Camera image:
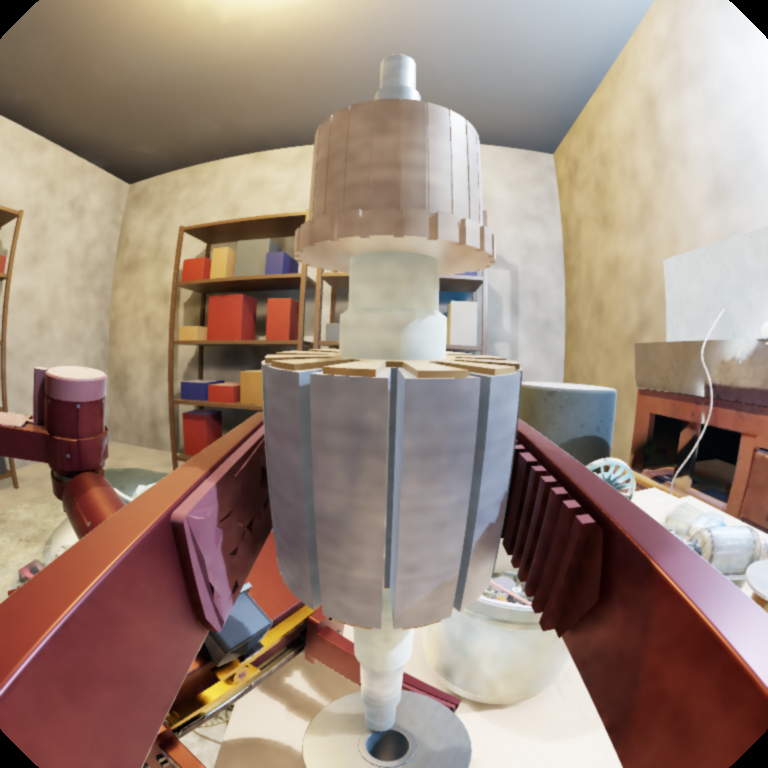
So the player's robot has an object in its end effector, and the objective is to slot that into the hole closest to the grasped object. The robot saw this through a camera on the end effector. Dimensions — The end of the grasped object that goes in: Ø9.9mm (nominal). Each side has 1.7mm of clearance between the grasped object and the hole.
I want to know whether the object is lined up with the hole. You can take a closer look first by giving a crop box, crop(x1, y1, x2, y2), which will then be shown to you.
crop(300, 628, 440, 768)
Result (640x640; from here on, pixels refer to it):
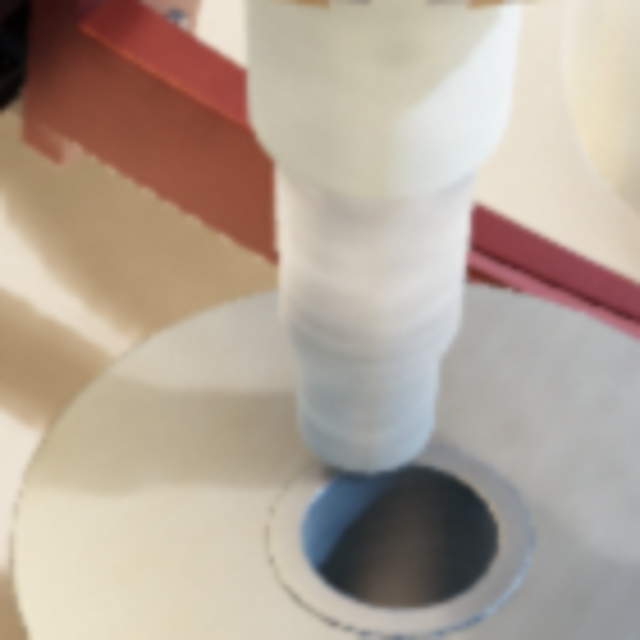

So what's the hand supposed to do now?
Tilt the object's top 5° farther from the camera, pivoting on its leading end. Shift the object 3.2 mm right and 9.7 mm closer to the camera. Then slide it straight in.

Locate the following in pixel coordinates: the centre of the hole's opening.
x=400, y=534

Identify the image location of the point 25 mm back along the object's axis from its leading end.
x=371, y=271

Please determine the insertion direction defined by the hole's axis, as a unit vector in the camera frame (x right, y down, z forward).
[-0.03, 1.00, 0.07]

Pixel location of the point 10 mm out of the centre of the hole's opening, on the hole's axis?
x=406, y=475

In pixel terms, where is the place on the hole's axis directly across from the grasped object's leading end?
x=401, y=526

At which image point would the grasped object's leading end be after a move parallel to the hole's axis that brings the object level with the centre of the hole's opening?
x=364, y=434
